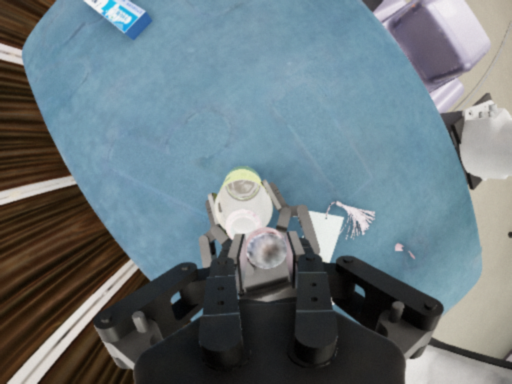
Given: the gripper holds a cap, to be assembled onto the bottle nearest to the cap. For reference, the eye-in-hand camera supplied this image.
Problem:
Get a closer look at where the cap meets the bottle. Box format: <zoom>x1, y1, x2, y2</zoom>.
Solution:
<zoom>200, 190, 320, 310</zoom>
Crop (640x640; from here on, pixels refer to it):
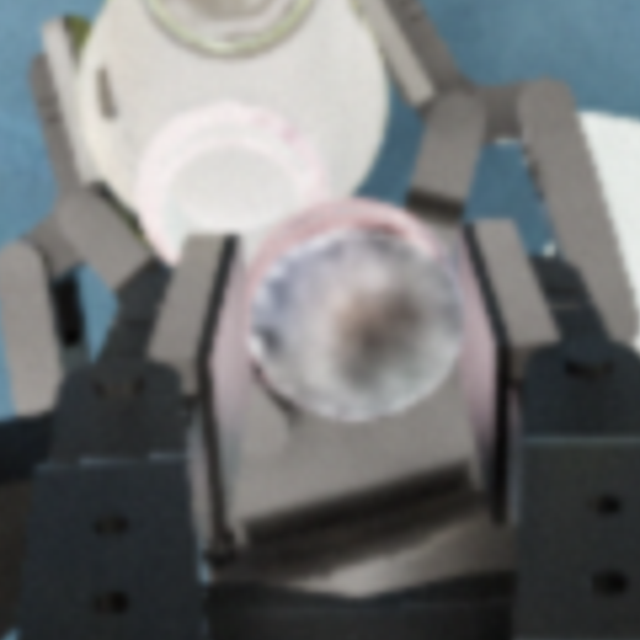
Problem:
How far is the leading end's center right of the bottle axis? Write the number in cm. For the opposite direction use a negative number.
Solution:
1.72
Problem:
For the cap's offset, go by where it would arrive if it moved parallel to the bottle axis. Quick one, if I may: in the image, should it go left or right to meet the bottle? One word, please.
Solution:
left
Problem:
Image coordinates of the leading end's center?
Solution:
(351,299)
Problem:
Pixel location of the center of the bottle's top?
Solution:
(232,213)
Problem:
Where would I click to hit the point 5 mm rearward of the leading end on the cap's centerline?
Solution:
(351,315)
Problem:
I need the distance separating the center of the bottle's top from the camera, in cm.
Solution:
19.0 cm
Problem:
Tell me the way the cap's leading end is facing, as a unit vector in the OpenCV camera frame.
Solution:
[0.03, -0.20, 0.98]
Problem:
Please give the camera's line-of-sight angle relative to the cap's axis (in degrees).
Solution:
24.8°
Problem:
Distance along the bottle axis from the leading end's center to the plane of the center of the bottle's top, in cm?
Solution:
3.01 cm
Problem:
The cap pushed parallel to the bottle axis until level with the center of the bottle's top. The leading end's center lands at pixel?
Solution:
(344,220)
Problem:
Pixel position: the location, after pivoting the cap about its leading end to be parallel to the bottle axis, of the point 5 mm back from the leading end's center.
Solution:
(352,315)
